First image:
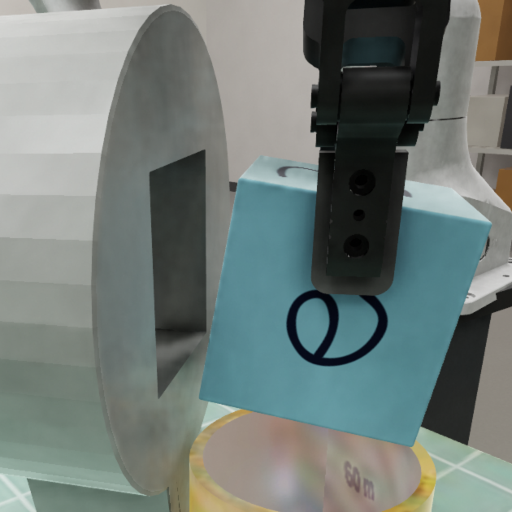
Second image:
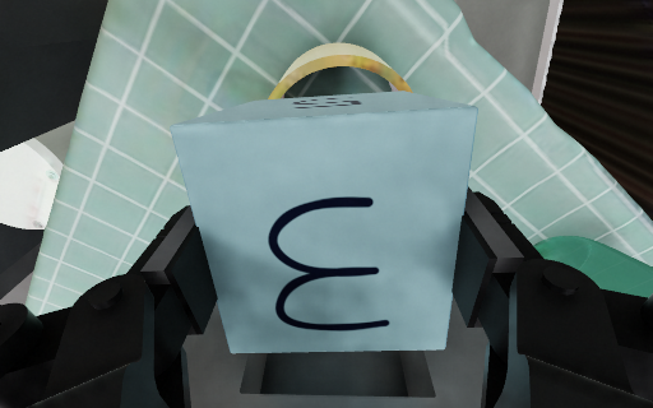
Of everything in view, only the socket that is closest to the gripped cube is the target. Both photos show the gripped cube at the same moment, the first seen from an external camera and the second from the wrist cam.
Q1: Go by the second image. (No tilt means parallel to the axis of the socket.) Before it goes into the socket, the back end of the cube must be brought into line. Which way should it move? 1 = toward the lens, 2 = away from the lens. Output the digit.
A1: 1
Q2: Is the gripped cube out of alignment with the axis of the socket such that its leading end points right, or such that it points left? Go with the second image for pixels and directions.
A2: Right
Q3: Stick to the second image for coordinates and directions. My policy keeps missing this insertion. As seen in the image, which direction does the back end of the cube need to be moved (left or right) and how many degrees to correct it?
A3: Right, 5 degrees
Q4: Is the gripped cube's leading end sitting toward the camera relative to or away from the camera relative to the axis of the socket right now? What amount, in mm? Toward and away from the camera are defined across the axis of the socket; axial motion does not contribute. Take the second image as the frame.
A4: 0.4 mm away
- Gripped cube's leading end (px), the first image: (230, 270)
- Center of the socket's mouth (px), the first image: (183, 267)
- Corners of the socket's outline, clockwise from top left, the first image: (149, 172), (205, 148), (206, 332), (158, 400)
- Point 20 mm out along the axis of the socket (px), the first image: (239, 269)
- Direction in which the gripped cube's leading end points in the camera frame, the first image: [-0.97, -0.22, 0.14]
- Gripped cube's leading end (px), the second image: (336, 278)
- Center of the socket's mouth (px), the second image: (336, 305)
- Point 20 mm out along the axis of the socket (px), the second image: (337, 273)
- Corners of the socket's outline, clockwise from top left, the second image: (273, 248), (396, 251), (436, 397), (238, 393)
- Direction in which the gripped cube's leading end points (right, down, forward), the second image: [0.06, 0.92, 0.40]
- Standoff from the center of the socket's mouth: 16.7 mm
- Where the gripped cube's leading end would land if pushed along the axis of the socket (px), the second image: (334, 304)
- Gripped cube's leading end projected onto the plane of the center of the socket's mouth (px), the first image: (183, 268)
